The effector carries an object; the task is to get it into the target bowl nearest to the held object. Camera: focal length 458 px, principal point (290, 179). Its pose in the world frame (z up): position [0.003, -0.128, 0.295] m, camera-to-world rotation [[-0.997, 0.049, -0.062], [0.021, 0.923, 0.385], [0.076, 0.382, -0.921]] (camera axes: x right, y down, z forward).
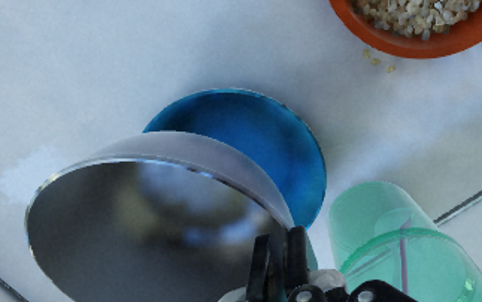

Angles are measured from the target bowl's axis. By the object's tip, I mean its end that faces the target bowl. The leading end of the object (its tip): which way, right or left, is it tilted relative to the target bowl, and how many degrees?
Right, 5°
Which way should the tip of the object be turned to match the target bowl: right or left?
Left
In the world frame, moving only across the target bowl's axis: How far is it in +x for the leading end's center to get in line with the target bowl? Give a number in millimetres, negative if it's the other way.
-16.2
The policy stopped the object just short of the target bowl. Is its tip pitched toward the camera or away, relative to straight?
Its tip is pitched toward the camera.
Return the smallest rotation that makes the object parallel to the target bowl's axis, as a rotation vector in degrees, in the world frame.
[16, -10, 0]
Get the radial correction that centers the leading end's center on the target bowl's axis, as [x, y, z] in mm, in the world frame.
[-16.2, 6.8, 0.0]
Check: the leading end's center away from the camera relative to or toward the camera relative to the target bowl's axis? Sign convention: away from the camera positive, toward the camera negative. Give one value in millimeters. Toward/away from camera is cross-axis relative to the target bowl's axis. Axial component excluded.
-2.4
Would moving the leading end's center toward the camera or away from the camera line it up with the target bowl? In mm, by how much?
away, 2.4 mm
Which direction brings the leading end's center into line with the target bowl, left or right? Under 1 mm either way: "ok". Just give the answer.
right
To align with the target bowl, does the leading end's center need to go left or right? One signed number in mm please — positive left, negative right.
-17.4
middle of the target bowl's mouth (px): (230, 182)
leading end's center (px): (195, 192)
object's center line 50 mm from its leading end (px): (166, 267)
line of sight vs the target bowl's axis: 23°
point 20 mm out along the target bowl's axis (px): (228, 197)
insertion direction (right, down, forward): [-0.08, -0.38, 0.92]
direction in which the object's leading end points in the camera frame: [0.09, -0.62, 0.78]
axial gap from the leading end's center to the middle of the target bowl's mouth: 26.0 mm
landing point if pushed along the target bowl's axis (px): (201, 173)
